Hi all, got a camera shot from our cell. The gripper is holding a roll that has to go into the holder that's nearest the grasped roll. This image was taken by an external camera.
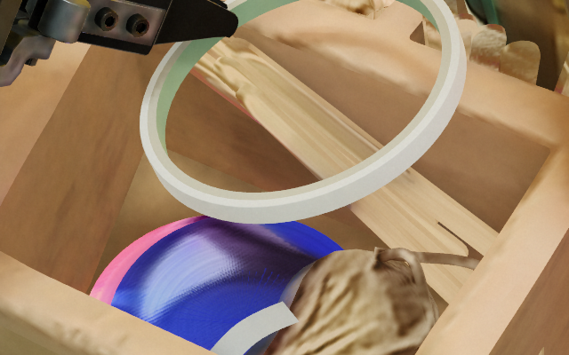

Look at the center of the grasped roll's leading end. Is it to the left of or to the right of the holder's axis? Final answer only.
right
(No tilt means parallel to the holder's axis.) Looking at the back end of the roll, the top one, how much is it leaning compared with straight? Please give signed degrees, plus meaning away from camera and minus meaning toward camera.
+9°
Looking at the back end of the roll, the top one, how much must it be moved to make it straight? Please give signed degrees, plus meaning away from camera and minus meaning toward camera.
-9°
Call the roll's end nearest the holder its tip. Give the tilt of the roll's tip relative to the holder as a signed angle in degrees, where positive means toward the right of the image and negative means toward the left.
+15°
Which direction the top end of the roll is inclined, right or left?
It is inclined to the left.
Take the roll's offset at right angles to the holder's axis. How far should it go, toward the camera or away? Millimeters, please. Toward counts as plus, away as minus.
+4.9 mm
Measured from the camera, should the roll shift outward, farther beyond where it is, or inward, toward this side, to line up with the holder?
Inward
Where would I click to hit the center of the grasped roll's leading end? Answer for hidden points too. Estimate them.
(304, 97)
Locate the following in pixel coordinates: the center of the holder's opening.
(253, 179)
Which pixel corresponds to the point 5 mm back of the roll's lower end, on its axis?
(298, 83)
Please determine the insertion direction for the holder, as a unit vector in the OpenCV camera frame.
[0.05, 0.59, 0.81]
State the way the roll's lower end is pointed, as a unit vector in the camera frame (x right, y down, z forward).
[0.32, 0.66, 0.68]
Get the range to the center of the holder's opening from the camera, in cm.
55.9 cm
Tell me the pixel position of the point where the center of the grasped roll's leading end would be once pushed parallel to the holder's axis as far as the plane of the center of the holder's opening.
(309, 159)
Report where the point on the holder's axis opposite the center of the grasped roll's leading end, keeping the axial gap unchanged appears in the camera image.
(246, 118)
